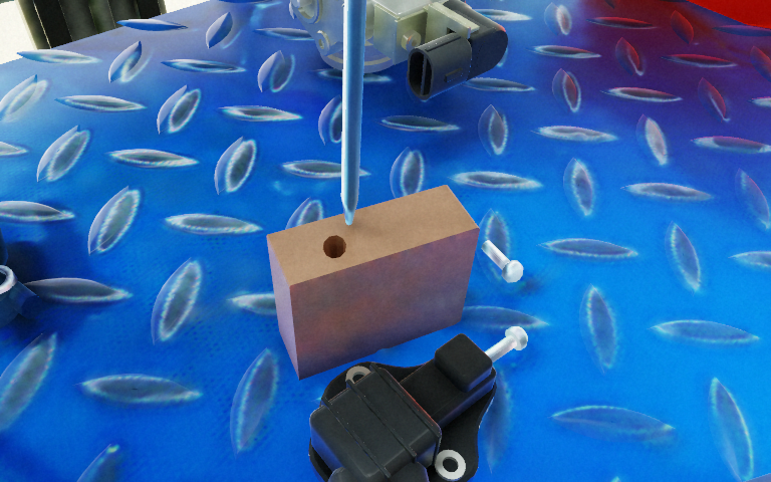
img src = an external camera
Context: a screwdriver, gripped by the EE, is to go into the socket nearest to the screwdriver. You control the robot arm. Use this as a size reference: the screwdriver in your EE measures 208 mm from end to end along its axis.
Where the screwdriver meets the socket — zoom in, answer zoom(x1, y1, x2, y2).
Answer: zoom(280, 150, 410, 280)
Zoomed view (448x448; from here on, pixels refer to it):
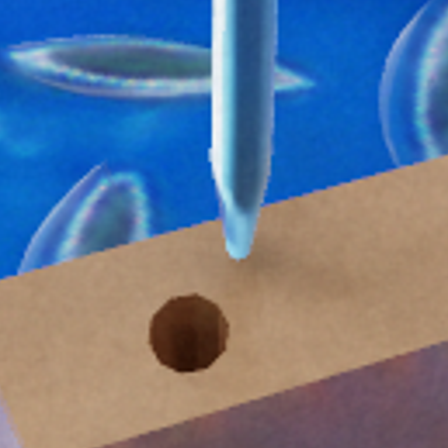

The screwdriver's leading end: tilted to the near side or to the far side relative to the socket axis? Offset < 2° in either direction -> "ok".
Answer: ok

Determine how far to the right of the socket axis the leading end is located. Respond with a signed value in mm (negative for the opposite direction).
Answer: 3.6

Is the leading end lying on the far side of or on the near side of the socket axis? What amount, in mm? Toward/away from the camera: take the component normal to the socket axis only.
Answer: Far side, 8.1 mm

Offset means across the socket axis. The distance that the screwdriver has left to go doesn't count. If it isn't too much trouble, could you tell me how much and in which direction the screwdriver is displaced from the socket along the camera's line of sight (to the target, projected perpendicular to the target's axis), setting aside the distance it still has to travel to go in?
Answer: 8.1 mm away from the camera
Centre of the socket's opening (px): [188, 333]
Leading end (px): [239, 248]
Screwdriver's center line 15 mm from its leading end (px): [239, 89]
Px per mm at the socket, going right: 14.6
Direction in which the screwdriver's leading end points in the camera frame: [-0.04, 0.69, 0.73]
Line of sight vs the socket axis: 42.5°
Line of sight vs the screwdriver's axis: 45.0°

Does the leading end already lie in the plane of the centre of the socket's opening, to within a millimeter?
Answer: Yes
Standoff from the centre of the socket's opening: 0.1 mm
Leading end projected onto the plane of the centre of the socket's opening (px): [239, 249]
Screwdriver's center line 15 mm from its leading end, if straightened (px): [239, 90]
